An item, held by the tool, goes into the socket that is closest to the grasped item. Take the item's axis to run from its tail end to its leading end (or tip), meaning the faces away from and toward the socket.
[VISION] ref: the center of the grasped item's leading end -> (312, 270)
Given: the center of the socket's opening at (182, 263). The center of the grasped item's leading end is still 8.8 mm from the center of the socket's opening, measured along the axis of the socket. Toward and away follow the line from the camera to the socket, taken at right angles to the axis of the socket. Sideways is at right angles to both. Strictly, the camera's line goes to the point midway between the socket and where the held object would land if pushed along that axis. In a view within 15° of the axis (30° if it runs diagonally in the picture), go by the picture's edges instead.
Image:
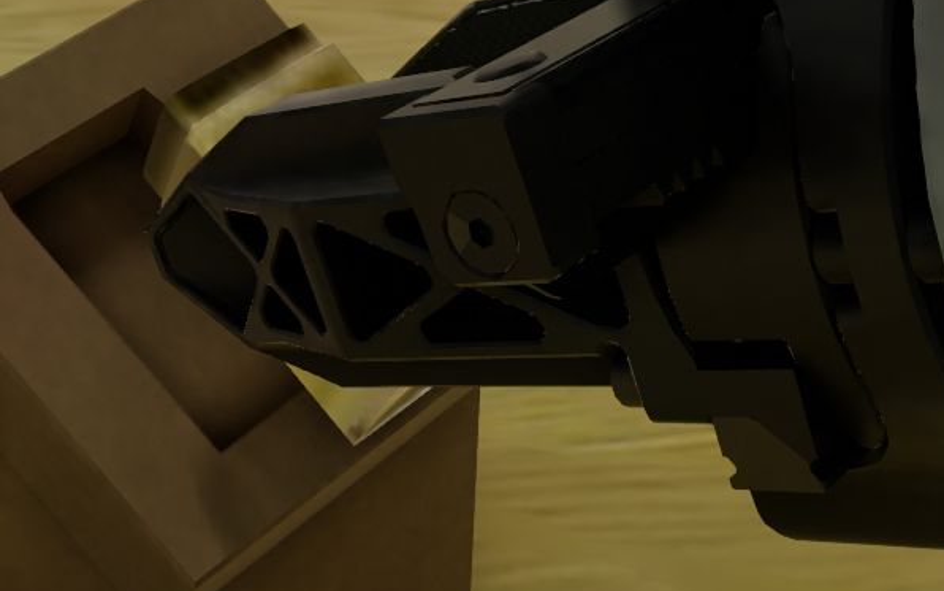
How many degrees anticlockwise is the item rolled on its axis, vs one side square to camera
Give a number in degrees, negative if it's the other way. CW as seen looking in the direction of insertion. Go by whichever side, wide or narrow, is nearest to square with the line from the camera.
-24
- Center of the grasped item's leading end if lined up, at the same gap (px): (197, 232)

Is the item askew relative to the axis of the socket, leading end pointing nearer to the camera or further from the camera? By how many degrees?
1° nearer

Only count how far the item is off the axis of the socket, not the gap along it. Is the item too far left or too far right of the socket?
right

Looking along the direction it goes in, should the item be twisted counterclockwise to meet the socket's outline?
Yes.

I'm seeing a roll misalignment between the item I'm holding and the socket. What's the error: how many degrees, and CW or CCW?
2° CW
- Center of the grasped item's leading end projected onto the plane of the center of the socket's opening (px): (294, 299)
